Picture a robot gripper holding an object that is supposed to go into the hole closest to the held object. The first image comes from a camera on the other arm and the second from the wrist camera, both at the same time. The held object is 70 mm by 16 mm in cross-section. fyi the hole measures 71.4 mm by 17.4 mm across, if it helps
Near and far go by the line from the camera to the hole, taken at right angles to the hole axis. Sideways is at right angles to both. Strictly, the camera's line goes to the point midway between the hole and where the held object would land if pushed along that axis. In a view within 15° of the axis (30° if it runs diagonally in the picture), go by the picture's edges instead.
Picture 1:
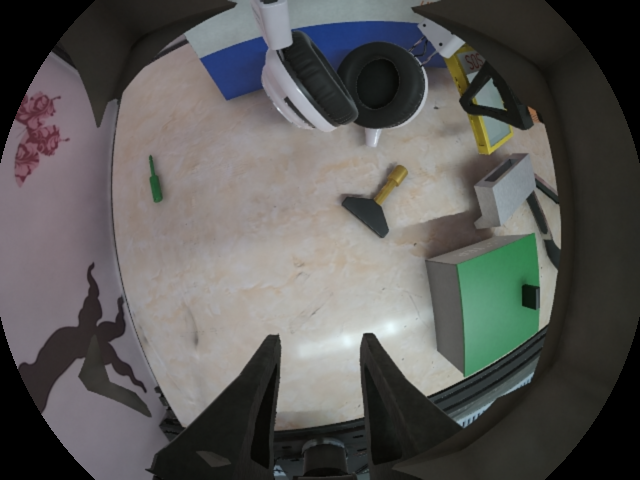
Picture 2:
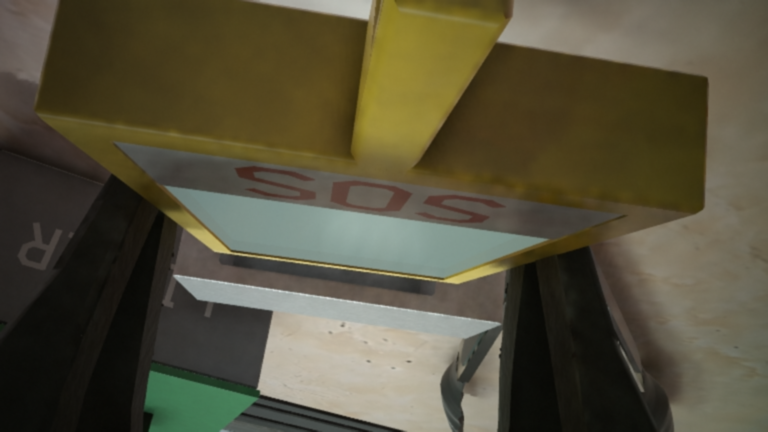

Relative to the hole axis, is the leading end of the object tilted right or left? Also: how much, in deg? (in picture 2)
Right, 0.5°

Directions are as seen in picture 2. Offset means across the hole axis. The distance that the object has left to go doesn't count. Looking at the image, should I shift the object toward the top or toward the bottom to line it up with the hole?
Shift it toward the top of the image.

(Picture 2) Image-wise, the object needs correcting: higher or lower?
Higher

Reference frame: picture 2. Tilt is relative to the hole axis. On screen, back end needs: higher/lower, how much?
Higher, 6.3°

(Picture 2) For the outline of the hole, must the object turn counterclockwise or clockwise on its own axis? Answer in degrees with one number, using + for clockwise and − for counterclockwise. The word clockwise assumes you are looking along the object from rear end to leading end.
+1.2
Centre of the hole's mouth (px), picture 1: (502, 169)
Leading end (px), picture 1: (497, 144)
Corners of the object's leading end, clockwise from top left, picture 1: (478, 153), (504, 135), (513, 135), (489, 154)
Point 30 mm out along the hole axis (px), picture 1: (496, 147)
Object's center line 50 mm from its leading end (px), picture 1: (486, 104)
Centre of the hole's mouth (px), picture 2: (331, 254)
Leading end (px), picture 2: (341, 240)
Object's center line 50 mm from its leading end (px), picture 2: (352, 209)
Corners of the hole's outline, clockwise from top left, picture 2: (228, 212), (439, 245), (434, 296), (218, 263)
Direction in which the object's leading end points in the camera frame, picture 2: [-0.11, 0.16, 0.98]
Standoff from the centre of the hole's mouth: 33.0 mm
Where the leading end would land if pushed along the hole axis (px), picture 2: (336, 264)
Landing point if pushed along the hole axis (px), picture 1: (505, 168)

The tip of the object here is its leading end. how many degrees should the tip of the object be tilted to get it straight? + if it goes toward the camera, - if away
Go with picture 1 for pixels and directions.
+3.5°

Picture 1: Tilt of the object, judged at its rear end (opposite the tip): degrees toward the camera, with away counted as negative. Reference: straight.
3.5°
